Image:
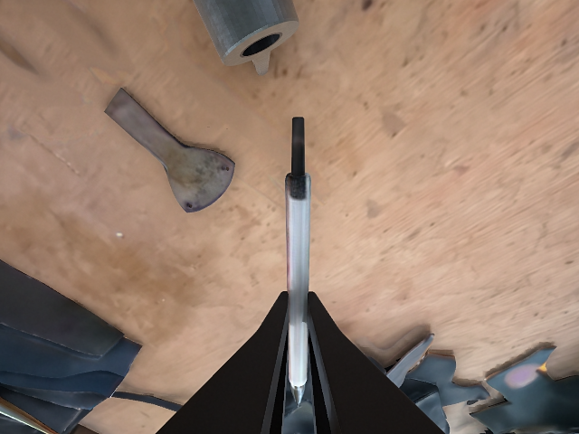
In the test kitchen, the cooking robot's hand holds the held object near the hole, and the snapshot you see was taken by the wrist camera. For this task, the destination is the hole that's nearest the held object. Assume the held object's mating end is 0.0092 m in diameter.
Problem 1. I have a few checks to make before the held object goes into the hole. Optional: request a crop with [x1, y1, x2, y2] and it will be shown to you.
[150, 0, 450, 300]
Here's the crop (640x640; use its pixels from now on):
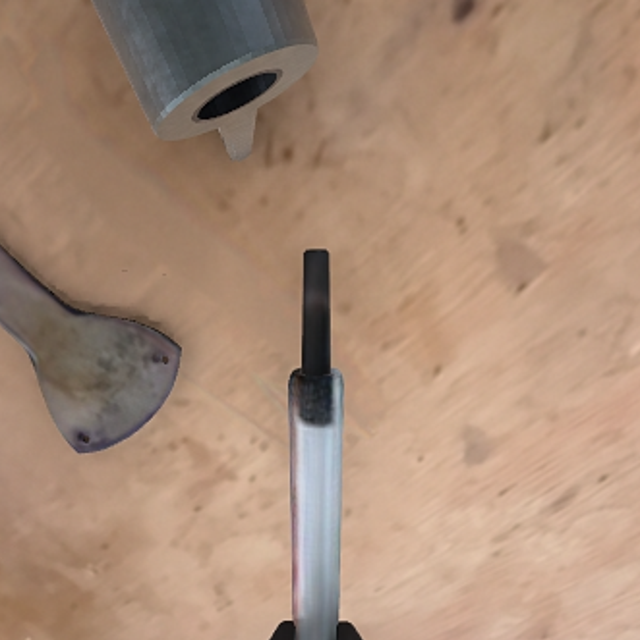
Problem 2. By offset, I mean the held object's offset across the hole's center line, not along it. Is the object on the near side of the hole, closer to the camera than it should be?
Yes
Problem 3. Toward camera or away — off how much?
2.9 mm toward the camera.
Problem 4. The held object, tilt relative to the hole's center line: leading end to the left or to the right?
Right
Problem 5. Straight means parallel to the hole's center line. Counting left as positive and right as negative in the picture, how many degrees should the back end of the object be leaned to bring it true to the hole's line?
-23°
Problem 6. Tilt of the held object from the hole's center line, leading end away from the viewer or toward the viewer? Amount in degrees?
2° away
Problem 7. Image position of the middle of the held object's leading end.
[316, 248]
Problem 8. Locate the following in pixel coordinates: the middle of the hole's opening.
[237, 97]
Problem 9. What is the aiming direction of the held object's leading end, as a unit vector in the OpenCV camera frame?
[-0.01, -0.92, -0.39]
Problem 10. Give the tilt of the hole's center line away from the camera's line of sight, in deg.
78
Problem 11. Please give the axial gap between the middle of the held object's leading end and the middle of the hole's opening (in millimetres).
22.3
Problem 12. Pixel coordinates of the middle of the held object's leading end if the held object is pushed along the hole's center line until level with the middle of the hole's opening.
[251, 82]
